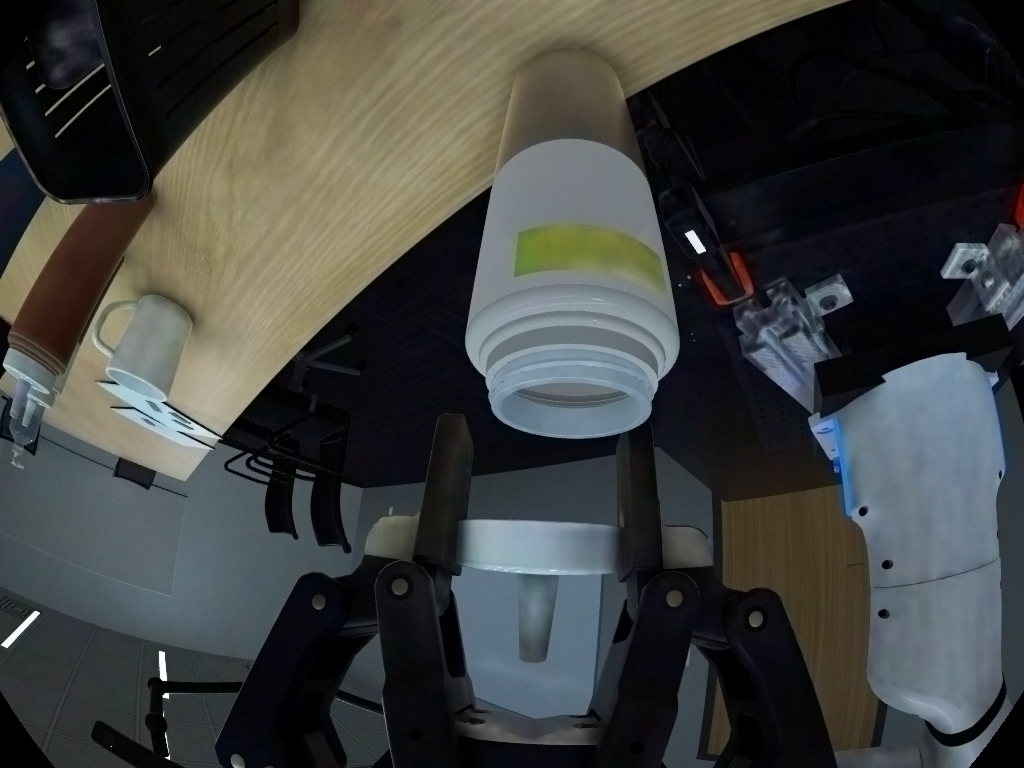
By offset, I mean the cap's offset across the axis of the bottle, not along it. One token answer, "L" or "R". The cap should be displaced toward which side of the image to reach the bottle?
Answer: R
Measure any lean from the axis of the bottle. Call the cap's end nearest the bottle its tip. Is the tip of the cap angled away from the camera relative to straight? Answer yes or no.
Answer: no
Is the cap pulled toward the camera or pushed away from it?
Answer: pushed
